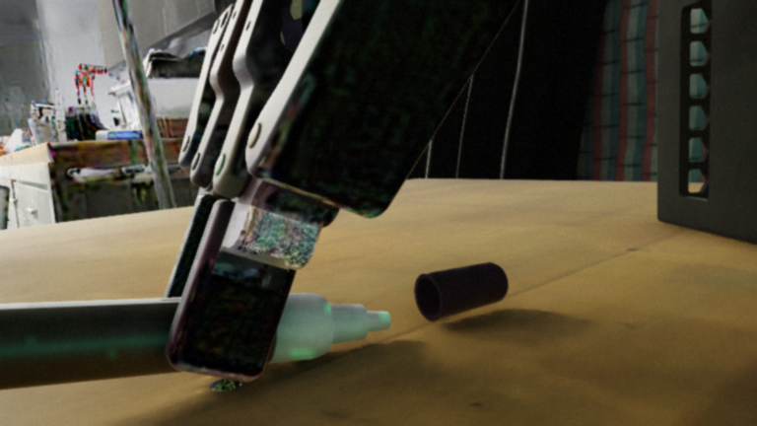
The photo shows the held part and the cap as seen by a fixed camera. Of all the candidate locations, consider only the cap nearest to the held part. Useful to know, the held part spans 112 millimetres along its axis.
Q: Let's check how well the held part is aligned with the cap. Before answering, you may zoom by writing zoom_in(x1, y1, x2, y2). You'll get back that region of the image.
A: zoom_in(300, 230, 490, 420)
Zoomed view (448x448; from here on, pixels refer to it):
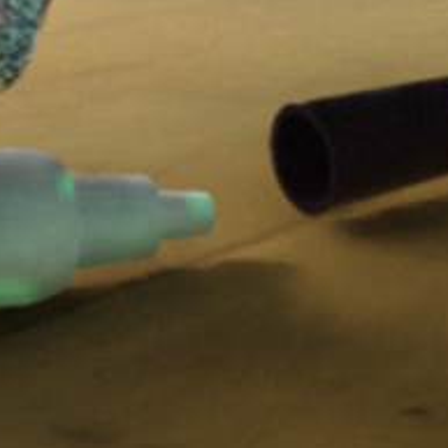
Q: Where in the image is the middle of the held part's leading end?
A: (204, 213)
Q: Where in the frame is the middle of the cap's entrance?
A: (302, 159)
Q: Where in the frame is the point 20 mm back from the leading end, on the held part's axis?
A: (52, 223)
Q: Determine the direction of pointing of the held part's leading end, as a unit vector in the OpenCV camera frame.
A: [0.87, 0.04, 0.49]
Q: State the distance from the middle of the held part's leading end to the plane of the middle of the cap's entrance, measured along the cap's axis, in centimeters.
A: 1.5 cm
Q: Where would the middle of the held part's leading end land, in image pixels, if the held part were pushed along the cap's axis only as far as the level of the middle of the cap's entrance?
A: (305, 187)
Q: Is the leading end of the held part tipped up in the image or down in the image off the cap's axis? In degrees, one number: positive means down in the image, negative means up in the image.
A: 8.7
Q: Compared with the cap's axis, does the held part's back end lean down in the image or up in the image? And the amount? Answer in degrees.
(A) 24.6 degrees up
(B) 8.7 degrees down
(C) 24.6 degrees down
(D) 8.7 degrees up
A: D
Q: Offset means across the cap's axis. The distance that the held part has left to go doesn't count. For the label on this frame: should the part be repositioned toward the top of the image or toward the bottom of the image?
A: Top
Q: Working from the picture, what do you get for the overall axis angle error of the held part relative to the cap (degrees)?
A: 8.8 degrees
